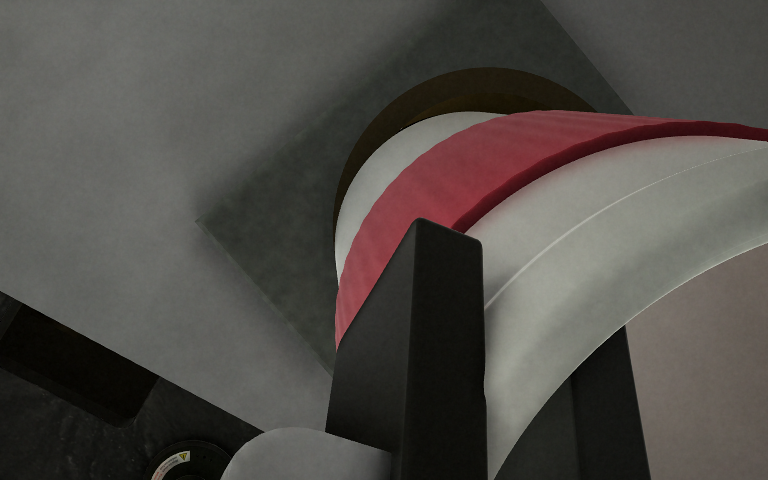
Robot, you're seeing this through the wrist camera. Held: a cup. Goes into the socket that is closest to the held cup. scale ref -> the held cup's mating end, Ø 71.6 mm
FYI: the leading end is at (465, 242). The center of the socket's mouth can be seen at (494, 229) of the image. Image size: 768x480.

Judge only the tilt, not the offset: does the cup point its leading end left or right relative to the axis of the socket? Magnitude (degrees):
1° right
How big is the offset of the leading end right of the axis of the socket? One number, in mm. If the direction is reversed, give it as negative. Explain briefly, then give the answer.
Leading end at (465, 242), socket at (494, 229)
Gap along the axis ≈ 14.6 mm
Pushed straight in, it lands at (451, 243)
Its miss has a component of 42.8 px left
Scale that way ≈ 3.55 px/mm
Offset = 42.8 / 3.55 = 12.1 mm
Answer: -12.1
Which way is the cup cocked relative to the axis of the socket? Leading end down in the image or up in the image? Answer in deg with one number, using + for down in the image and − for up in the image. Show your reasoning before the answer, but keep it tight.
Leading end at (465, 242)
50 mm back along its center line: (520, 297)
If it were straight, that would be at (525, 237)
The difference has a component of 59.9 px down in the image
At about 4.89 px/mm, that's 59.9 / 4.89 = 12.2 mm
Its rear end leans asin(12.2 / 50) = 14° that way, so its leading end points up in the image
Answer: -14
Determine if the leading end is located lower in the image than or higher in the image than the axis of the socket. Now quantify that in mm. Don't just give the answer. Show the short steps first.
Leading end at (465, 242), socket at (494, 229)
Gap along the axis ≈ 14.6 mm
Pushed straight in, it lands at (451, 243)
Its miss has a component of 15.1 px down in the image
Scale that way ≈ 3.65 px/mm
Offset = 15.1 / 3.65 = 4.1 mm
Answer: 4.1 mm lower
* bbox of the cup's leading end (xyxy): [335, 112, 590, 366]
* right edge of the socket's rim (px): (623, 229)
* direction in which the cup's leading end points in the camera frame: [-0.14, -0.22, 0.96]
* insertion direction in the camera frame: [-0.16, 0.02, 0.99]
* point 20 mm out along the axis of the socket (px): (516, 226)
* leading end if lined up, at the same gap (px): (510, 227)
